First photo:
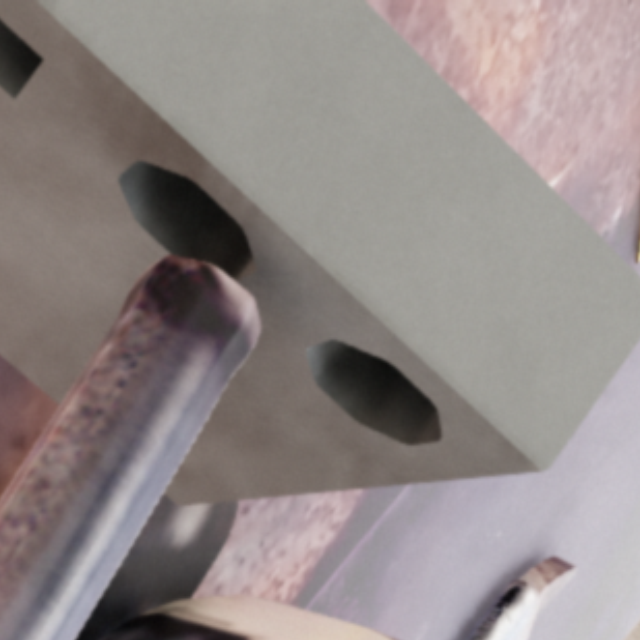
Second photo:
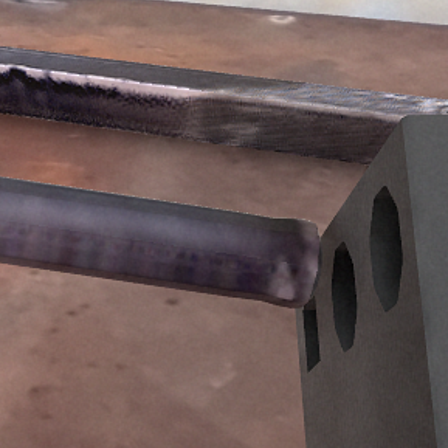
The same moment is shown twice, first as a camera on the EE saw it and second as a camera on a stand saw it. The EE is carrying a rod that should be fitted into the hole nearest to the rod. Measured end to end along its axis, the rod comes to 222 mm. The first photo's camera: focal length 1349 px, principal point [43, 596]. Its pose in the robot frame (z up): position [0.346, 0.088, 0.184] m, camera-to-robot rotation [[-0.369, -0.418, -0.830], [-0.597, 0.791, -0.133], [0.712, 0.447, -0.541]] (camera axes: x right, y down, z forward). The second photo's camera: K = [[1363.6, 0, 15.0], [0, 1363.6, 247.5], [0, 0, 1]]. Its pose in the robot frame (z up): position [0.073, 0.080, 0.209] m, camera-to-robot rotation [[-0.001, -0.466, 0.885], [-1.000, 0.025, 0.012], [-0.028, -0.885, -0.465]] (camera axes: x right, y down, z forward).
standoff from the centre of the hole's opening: 5 mm
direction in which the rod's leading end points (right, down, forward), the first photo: [0.50, -0.82, 0.27]
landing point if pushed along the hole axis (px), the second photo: [349, 265]
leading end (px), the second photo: [315, 266]
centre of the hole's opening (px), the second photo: [343, 296]
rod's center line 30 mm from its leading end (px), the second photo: [110, 236]
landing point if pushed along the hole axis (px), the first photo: [238, 251]
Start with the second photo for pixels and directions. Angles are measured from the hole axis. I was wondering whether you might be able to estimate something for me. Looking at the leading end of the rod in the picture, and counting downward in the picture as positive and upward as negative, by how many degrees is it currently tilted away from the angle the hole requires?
+10°
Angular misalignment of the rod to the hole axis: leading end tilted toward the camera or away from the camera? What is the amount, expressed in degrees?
away, 1 deg
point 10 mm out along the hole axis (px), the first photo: [125, 303]
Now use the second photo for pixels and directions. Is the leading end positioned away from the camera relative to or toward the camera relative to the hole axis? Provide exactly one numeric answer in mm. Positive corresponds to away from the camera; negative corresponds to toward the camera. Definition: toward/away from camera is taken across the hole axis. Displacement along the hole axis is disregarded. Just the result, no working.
-4
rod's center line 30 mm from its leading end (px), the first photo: [48, 549]
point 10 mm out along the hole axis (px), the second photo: [275, 298]
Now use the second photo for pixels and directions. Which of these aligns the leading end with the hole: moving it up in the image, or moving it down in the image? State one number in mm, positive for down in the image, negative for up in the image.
5
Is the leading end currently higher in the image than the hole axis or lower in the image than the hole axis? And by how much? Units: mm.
higher, 5 mm
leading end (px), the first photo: [208, 291]
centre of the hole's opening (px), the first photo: [186, 224]
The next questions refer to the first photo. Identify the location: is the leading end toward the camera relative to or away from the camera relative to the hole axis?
toward
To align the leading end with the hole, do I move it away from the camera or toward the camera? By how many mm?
away, 3 mm
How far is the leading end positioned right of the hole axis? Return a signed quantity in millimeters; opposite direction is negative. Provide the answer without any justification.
6
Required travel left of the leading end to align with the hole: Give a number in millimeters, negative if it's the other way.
6
